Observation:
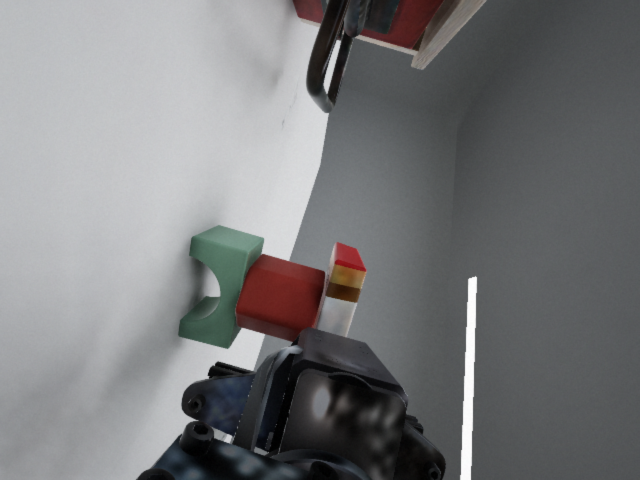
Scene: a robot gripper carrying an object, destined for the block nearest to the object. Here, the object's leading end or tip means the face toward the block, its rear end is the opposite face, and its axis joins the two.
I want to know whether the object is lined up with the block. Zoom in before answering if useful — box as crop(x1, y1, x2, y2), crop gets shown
crop(200, 220, 430, 450)
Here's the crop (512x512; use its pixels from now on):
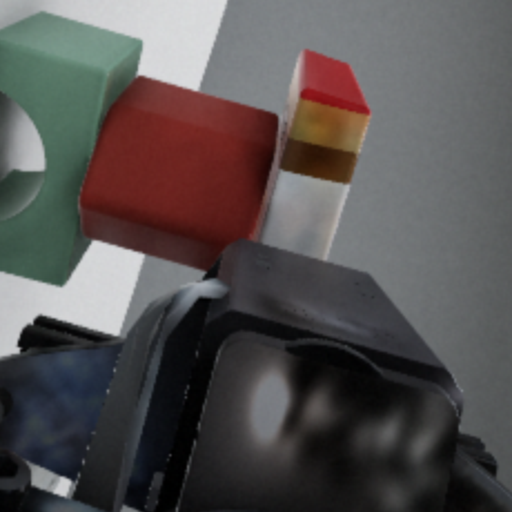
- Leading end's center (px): (262, 195)
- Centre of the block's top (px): (259, 193)
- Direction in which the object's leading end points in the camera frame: [-0.96, -0.26, 0.01]
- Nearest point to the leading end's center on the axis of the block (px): (263, 194)
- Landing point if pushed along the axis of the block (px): (258, 194)
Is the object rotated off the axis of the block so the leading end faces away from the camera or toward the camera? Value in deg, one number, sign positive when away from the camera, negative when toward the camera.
+1
